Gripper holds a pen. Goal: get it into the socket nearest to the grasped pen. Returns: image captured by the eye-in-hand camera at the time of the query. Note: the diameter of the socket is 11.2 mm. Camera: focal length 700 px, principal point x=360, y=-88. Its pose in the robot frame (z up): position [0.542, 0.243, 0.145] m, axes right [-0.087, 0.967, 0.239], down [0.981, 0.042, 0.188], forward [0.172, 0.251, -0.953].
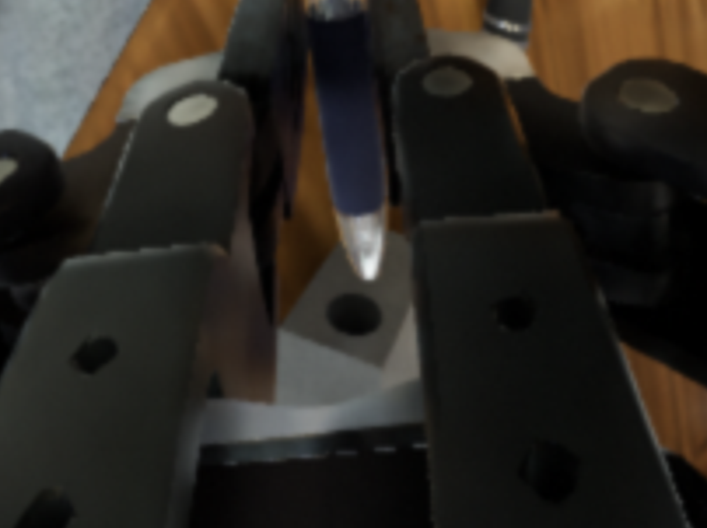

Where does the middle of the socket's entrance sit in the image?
x=354, y=313
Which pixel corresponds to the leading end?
x=368, y=271
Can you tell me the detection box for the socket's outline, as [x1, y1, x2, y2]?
[325, 293, 382, 335]
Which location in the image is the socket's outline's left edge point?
x=325, y=310
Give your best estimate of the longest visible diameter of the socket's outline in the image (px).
57 px
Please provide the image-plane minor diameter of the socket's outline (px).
41 px
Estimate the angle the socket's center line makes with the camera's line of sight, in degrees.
50 deg
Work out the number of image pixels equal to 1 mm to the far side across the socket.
3.8
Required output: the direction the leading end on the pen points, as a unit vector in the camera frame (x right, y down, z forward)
[0.10, 0.94, 0.33]
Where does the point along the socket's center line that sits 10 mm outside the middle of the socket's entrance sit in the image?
x=358, y=267
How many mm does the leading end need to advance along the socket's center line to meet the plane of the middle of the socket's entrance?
11.3 mm
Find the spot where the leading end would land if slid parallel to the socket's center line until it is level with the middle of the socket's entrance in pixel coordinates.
x=363, y=324
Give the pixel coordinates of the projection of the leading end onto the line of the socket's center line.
x=359, y=261
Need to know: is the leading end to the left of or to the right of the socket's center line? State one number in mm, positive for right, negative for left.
+2.0
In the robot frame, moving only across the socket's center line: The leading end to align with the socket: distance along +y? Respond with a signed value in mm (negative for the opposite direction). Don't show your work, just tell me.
-1.1
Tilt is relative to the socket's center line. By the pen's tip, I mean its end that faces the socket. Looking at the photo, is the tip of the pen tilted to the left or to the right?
To the right.
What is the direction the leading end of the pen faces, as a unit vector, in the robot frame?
[0.97, 0.22, -0.12]
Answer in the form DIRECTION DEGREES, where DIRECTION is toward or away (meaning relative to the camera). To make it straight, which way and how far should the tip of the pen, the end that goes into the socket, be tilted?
toward 10
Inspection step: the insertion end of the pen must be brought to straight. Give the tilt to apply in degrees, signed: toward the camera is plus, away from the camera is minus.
10°
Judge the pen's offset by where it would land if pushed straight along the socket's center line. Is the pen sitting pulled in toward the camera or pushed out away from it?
Pulled in toward the camera, 2.5 mm.
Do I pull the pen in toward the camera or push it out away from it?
Push it out away from the camera, 2.5 mm.
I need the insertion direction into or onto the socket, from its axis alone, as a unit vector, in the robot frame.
[1.00, 0.00, 0.00]
